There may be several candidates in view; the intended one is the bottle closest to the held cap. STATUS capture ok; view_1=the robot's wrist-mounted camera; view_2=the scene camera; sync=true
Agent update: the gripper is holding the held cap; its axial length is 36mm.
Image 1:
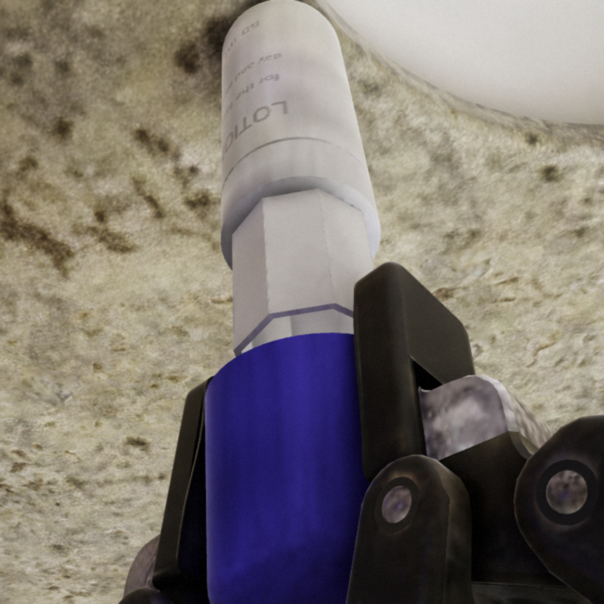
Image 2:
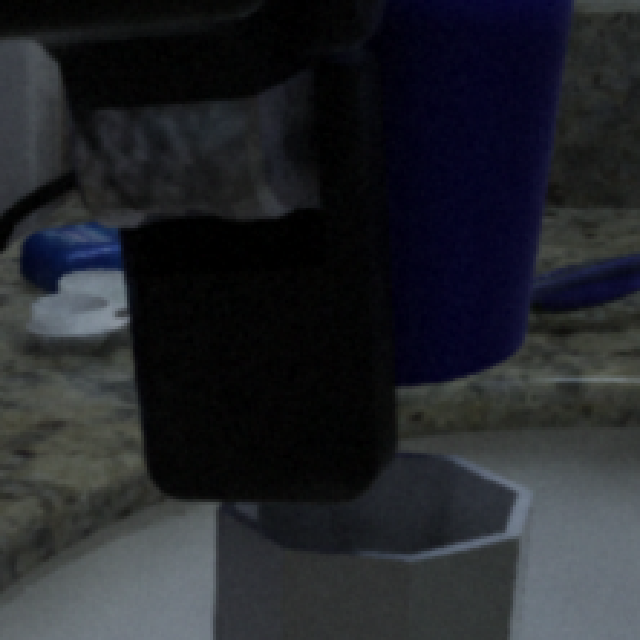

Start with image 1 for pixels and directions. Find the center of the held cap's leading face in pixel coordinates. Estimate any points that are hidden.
(315, 398)

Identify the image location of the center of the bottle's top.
(314, 358)

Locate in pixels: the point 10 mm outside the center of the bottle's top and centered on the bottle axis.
(319, 401)

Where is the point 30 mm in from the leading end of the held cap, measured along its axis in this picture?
(335, 583)

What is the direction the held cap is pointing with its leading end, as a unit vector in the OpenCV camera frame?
[-0.08, -0.77, 0.63]

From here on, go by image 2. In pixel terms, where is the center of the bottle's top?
(377, 499)

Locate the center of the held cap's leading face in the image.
(333, 319)

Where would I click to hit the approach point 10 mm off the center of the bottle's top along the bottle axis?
(383, 399)

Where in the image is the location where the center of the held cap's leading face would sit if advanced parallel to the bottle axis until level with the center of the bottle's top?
(325, 472)

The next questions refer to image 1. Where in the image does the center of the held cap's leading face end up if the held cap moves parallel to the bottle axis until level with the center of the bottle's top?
(307, 327)

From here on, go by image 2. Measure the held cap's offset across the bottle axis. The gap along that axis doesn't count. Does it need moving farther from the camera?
No.

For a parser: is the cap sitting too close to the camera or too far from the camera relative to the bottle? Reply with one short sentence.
It is too far from the camera.

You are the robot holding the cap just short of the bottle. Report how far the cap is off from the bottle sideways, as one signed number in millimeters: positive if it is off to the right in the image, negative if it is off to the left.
-5.2 mm

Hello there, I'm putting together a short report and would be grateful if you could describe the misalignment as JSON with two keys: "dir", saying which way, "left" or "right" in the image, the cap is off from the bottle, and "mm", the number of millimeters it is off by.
{"dir": "left", "mm": 5.2}

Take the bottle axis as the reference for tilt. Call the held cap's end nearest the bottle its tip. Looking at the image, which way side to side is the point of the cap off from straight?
Left

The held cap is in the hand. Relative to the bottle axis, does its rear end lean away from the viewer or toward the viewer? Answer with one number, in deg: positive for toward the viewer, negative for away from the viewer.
+4.0

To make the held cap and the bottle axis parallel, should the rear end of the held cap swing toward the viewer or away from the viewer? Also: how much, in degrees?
away, 4.0°
